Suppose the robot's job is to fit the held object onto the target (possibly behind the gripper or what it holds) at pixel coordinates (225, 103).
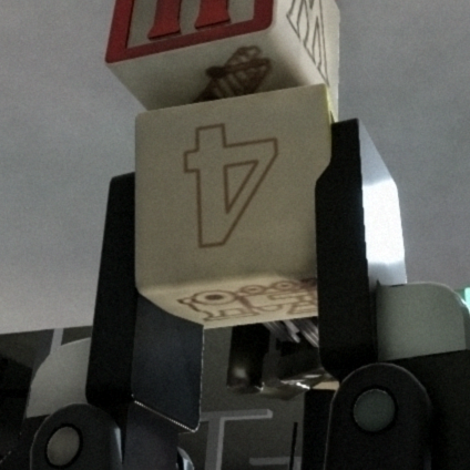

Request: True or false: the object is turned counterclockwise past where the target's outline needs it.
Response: False

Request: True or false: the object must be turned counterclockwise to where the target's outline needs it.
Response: True

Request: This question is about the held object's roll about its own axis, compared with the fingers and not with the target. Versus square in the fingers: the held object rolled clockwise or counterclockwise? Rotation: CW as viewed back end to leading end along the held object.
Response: clockwise

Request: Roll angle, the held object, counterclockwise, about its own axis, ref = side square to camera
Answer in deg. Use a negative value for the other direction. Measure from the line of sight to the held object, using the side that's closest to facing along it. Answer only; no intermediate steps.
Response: 12.3

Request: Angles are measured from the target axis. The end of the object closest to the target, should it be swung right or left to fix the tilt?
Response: It should be swung right.

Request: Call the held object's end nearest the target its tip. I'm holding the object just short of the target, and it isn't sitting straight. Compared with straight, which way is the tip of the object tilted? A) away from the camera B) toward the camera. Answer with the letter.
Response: B

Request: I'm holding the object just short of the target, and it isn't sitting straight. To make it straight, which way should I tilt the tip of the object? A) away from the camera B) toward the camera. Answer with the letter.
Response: A

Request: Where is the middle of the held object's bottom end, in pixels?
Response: (249, 132)

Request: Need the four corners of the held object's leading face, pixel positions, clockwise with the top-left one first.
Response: (133, 108), (324, 77), (349, 153), (189, 176)

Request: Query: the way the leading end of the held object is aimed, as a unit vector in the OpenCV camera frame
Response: [-0.07, -0.92, 0.39]

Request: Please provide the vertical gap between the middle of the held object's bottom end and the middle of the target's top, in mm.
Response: 5.3

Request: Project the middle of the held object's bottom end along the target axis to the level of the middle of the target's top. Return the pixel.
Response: (251, 106)

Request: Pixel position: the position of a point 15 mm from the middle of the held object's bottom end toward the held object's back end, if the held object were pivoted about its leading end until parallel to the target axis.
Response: (243, 212)
